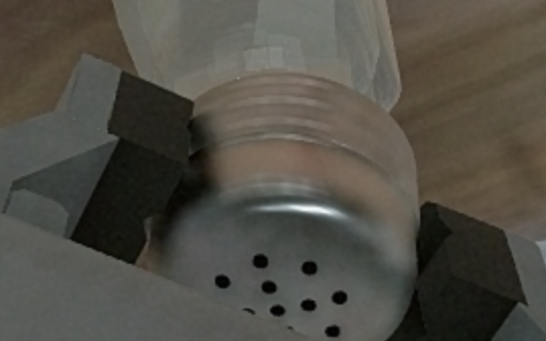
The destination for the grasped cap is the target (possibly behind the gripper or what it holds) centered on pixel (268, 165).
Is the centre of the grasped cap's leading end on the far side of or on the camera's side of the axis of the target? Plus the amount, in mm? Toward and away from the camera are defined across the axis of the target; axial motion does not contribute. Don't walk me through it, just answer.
0 mm
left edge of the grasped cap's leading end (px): [159, 177]
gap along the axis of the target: 2 mm
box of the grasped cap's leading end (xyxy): [159, 72, 416, 270]
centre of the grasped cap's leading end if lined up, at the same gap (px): [268, 175]
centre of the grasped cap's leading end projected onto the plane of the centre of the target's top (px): [285, 166]
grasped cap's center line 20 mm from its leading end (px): [278, 294]
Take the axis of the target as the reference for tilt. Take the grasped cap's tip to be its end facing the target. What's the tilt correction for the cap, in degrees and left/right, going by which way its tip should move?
6° left
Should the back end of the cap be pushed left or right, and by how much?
Right, 6°
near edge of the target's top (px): [260, 69]
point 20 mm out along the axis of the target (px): [276, 279]
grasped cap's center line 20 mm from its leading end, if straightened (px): [296, 294]
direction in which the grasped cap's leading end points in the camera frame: [0.11, -0.52, 0.85]
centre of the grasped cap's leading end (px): [286, 177]
